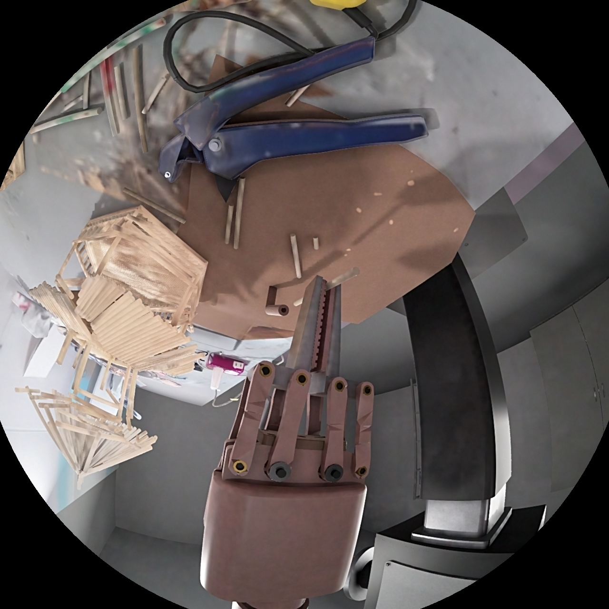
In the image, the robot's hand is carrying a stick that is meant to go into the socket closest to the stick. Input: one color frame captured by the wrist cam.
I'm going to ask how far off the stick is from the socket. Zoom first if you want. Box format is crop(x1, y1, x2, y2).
crop(240, 260, 340, 360)
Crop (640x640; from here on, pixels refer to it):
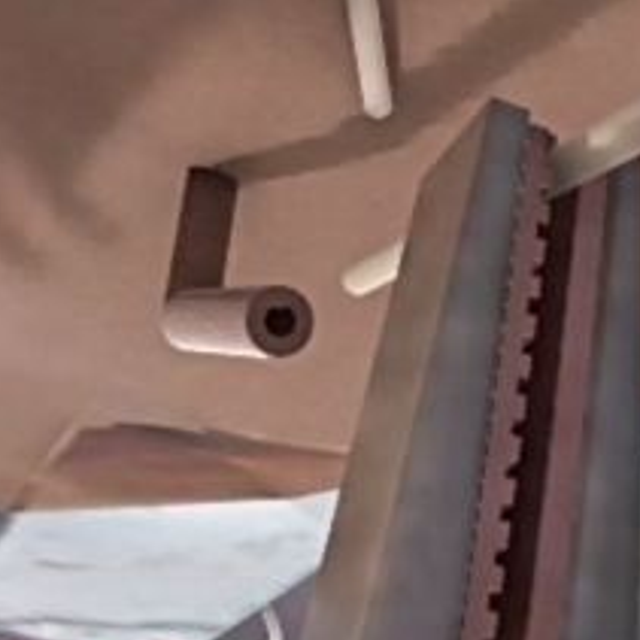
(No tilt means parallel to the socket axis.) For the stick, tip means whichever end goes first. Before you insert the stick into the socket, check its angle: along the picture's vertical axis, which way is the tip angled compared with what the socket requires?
Down
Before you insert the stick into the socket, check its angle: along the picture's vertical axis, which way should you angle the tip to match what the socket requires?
Up
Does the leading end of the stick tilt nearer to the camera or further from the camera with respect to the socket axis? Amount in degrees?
further, 4°
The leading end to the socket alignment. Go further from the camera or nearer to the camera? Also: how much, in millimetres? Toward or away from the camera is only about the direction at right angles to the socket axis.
nearer, 8 mm
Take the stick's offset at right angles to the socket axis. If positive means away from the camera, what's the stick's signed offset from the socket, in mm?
+8 mm
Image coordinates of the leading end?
(357,279)
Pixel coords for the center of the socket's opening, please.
(280,321)
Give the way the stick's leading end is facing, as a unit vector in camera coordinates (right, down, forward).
[-0.33, 0.16, 0.93]
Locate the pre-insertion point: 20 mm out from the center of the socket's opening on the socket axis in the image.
(325,322)
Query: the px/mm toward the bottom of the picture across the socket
6.6
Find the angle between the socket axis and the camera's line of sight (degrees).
18°
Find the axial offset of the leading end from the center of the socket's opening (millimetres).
13 mm
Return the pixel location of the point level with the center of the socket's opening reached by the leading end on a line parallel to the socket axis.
(326,281)
